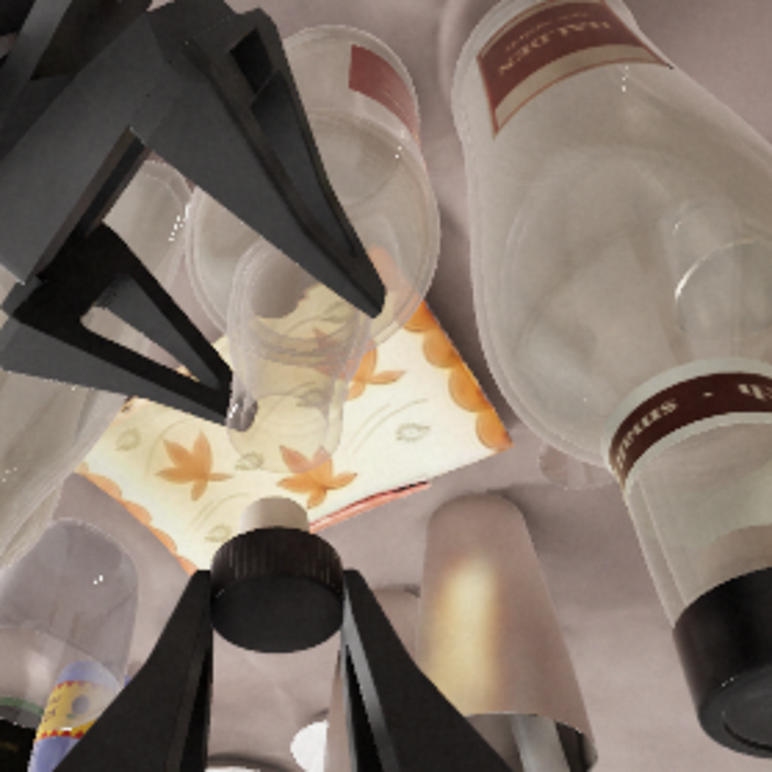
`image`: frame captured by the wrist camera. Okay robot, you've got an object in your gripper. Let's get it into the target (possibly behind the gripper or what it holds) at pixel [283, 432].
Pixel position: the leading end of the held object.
(274, 517)
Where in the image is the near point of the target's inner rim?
(288, 396)
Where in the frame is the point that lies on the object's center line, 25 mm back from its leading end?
(276, 608)
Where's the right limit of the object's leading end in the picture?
(308, 519)
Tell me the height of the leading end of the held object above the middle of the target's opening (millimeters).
33.4 mm
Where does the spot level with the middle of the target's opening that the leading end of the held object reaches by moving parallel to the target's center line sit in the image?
(287, 423)
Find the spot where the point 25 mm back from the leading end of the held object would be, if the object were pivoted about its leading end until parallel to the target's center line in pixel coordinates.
(262, 606)
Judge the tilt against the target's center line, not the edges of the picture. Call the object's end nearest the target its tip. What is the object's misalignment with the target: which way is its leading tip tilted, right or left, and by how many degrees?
Left, 7 degrees
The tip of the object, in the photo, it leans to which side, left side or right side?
left
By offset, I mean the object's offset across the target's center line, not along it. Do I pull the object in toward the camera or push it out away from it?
Push it out away from the camera, 3.0 mm.
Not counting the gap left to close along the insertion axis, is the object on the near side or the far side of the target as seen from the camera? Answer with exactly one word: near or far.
near
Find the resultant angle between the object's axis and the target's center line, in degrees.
7°
